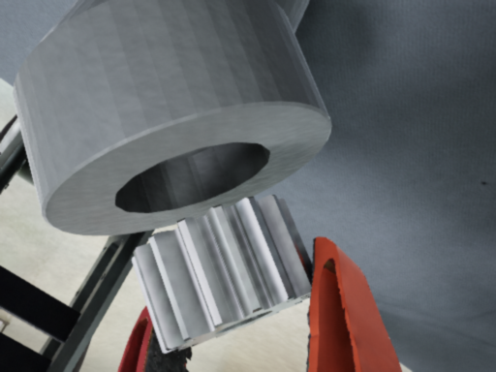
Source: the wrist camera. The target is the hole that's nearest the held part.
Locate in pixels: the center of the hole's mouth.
(194, 180)
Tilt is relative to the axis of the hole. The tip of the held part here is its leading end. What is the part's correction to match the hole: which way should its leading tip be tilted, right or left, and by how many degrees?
Right, 2 degrees
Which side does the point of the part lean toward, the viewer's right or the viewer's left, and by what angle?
The viewer's left, 2°
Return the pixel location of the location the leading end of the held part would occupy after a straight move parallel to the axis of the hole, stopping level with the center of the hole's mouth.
(192, 181)
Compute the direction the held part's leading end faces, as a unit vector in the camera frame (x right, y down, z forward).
[-0.36, -0.89, 0.27]
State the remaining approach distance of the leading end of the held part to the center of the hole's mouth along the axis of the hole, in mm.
14.1 mm
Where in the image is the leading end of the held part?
(209, 230)
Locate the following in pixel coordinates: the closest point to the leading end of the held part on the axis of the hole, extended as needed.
(210, 229)
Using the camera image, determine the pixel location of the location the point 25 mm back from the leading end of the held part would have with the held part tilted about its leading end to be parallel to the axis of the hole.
(240, 322)
